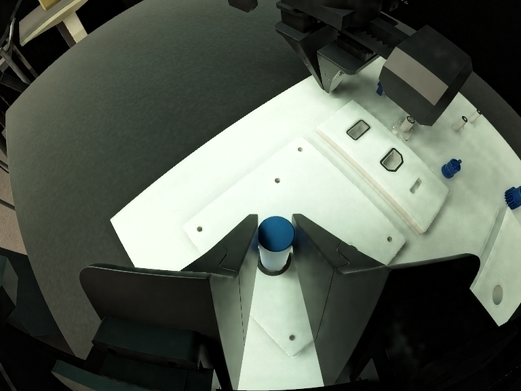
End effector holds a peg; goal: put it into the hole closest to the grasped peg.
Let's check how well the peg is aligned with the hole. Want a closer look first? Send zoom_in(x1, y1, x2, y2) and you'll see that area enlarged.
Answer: zoom_in(220, 200, 320, 300)
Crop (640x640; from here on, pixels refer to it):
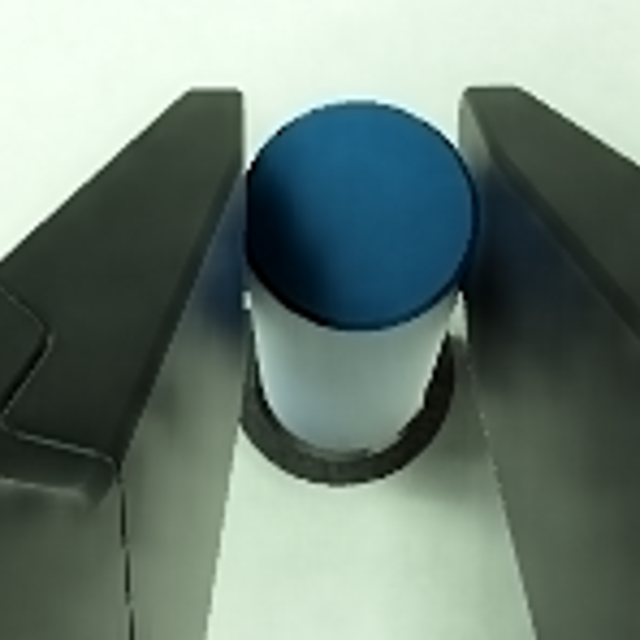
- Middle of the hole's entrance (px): [340, 372]
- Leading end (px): [344, 369]
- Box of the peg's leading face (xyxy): [261, 289, 427, 451]
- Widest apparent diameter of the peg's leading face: 166 px
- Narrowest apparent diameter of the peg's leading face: 161 px
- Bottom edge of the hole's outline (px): [341, 461]
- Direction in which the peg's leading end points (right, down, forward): [0.03, 0.45, 0.89]
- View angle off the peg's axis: 12 deg
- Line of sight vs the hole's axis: 7 deg
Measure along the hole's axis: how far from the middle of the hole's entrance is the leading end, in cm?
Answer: Unclear when looking along the axis: about 0 to 1 cm. A side view would settle it.
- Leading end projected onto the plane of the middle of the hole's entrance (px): [343, 373]
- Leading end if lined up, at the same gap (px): [341, 368]
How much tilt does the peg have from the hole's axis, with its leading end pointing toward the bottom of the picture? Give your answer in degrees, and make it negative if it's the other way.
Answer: +5
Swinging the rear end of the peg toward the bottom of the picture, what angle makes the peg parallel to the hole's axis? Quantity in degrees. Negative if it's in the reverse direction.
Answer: +5
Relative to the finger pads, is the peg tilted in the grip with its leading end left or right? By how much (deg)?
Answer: 2 deg right
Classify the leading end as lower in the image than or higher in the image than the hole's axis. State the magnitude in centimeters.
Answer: 0.0 cm
